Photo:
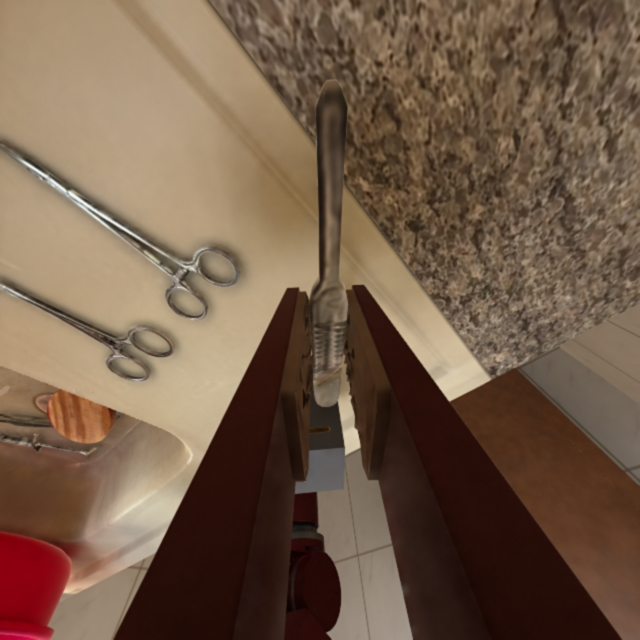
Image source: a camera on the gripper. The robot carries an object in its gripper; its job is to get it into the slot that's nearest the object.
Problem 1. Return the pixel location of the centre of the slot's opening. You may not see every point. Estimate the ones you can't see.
(318, 430)
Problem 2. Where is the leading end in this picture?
(326, 405)
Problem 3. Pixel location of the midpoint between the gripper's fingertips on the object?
(326, 323)
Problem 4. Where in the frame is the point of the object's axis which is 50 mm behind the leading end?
(327, 374)
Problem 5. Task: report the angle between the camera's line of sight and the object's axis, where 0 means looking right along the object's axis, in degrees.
14°
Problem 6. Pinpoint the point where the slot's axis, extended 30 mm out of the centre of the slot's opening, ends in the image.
(315, 398)
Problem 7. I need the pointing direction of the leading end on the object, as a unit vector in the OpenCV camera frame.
[0.02, 0.55, 0.83]
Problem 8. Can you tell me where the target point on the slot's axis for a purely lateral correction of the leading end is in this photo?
(316, 411)
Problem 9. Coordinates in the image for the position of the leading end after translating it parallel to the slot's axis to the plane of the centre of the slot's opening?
(327, 424)
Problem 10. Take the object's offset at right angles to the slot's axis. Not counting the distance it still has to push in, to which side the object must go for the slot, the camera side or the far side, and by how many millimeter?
To the camera side, 3 mm.
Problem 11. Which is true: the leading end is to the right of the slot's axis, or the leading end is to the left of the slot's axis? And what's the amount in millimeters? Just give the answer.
right, 6 mm
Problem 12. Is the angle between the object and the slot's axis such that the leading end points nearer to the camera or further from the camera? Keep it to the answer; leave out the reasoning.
further
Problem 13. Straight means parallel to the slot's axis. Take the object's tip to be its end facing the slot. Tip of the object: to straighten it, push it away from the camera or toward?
Toward
